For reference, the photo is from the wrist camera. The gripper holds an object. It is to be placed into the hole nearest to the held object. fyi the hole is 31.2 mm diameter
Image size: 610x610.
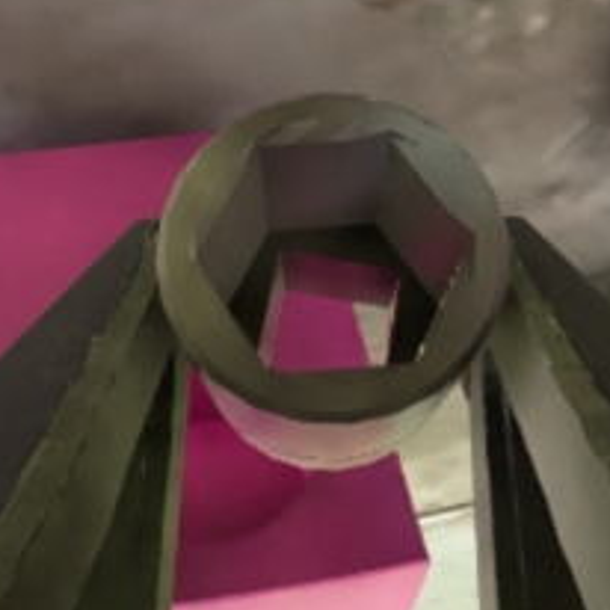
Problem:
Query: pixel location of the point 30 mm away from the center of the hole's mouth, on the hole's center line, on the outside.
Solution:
(185, 319)
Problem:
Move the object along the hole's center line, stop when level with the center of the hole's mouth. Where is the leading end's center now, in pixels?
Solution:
(320, 447)
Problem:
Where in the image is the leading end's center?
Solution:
(327, 350)
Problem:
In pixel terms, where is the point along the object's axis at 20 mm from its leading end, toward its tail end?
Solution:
(330, 305)
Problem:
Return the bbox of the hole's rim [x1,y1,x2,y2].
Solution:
[89, 347, 315, 543]
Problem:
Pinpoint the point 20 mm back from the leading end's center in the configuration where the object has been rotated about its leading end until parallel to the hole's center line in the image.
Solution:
(335, 243)
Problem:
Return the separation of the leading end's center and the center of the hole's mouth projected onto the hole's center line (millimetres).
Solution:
25 mm
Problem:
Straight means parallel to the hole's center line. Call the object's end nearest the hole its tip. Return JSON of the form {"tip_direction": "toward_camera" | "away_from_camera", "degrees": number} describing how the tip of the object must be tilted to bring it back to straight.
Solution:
{"tip_direction": "toward_camera", "degrees": 20}
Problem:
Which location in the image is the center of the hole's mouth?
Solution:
(201, 440)
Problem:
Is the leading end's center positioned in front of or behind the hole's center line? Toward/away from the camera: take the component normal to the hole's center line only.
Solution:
in front
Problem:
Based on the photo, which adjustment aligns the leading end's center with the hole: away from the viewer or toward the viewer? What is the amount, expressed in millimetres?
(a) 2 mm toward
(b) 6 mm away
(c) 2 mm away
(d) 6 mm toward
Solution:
c
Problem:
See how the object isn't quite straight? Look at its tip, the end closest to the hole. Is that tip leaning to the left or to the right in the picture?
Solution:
Right
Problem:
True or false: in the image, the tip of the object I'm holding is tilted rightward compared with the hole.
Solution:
True
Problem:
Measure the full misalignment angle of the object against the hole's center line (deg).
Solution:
20 deg
